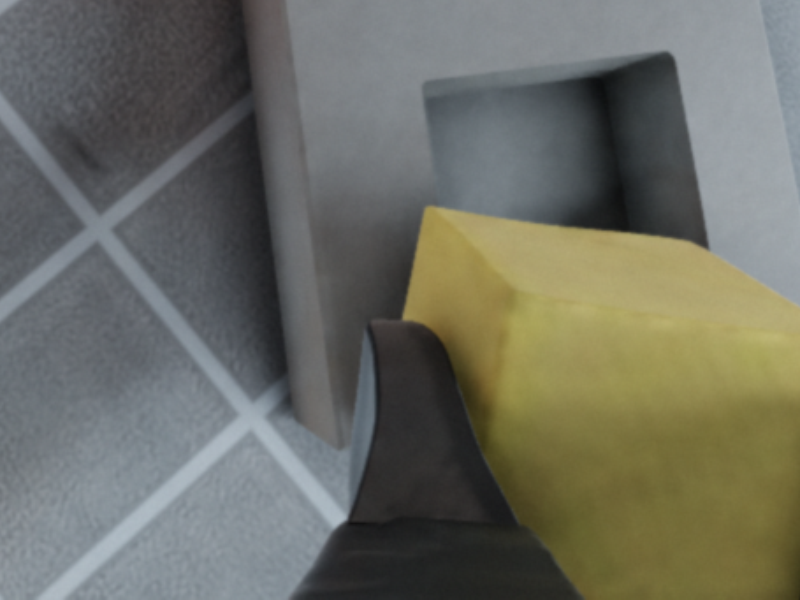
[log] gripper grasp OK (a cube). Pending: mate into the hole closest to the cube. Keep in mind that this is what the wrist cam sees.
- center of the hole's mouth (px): (570, 200)
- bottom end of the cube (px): (529, 354)
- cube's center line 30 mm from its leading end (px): (625, 465)
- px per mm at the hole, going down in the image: 7.1
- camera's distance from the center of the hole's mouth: 15.9 cm
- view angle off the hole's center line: 26°
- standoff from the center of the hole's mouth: 12.9 mm
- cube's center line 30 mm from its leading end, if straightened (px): (659, 379)
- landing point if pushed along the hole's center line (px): (490, 346)
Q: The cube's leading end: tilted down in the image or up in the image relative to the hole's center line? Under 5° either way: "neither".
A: up
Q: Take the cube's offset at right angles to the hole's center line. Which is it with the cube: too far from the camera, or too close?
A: Too close to the camera, 12.5 mm.
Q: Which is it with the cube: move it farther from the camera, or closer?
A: Move it farther from the camera, 12.5 mm.
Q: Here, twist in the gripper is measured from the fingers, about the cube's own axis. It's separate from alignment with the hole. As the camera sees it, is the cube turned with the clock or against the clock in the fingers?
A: with
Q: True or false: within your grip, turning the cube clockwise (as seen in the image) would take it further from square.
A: True
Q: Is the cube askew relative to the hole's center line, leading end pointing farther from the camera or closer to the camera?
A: farther
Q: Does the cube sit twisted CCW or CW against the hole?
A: It sits twisted 15° CW.
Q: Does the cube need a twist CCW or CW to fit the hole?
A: It needs a 15° twist CCW.
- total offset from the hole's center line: 23.8 mm
